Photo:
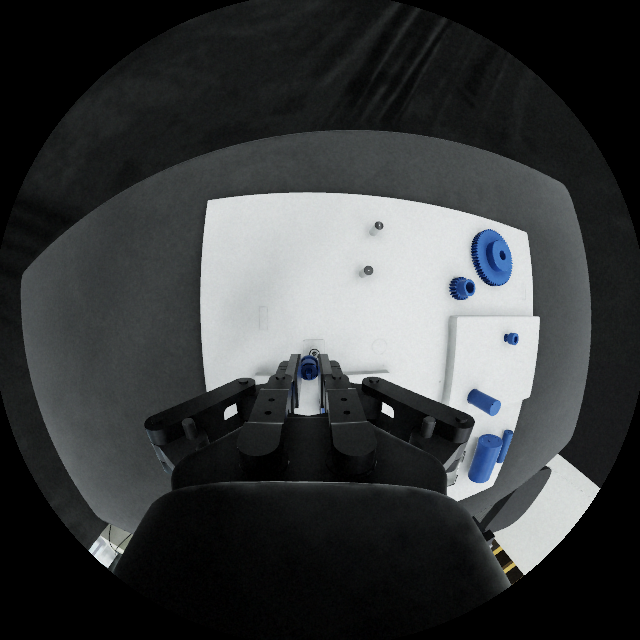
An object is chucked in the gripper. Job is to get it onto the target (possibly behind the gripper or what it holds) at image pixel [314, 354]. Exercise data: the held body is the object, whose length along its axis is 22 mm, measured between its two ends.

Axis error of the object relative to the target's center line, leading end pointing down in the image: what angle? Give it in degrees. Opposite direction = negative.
-7
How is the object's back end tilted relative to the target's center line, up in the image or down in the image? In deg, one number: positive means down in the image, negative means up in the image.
7
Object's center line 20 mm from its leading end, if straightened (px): (309, 371)
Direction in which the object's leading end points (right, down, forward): [-0.03, -0.17, 0.98]
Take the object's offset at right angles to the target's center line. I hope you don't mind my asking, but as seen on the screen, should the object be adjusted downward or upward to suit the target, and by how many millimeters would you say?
Upward, 6 mm
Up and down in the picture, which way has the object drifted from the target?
Down
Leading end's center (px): (309, 364)
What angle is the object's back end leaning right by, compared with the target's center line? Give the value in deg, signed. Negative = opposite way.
-1
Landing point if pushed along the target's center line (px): (309, 361)
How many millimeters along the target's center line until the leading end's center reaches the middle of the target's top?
Unclear when looking along the axis: about 3 to 21 mm. A look from the side would help.
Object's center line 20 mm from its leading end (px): (308, 374)
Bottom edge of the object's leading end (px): (309, 372)
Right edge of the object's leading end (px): (318, 363)
